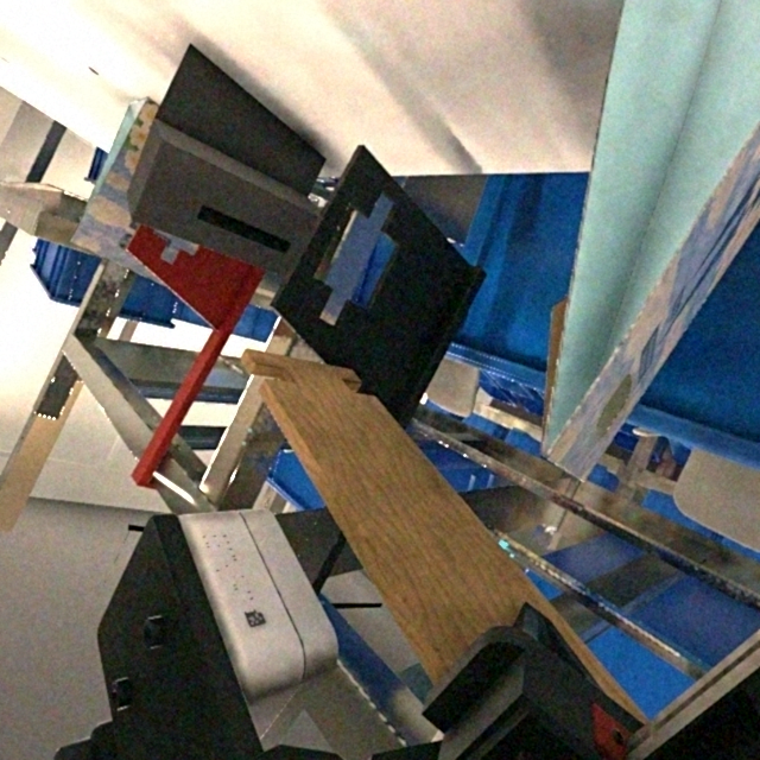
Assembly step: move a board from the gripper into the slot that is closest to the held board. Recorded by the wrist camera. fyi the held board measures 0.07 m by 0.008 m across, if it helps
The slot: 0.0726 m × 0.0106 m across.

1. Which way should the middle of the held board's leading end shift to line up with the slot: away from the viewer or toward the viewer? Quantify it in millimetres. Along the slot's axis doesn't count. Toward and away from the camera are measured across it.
away, 2.4 mm

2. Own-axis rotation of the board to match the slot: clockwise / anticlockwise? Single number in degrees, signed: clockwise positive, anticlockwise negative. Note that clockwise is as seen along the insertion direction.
0

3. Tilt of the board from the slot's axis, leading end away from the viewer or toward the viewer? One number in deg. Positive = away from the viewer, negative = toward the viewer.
0

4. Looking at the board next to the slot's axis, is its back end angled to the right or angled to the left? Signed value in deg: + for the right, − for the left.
7

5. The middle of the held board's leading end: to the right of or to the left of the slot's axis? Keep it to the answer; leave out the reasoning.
left
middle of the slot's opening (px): (247, 231)
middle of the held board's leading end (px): (300, 364)
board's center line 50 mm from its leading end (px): (344, 424)
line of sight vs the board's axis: 44°
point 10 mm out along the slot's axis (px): (250, 237)
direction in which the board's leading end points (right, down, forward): [-0.52, -0.58, 0.63]
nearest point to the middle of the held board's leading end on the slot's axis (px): (315, 360)
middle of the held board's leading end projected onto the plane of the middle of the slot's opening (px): (235, 233)
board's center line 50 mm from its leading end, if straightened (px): (333, 431)
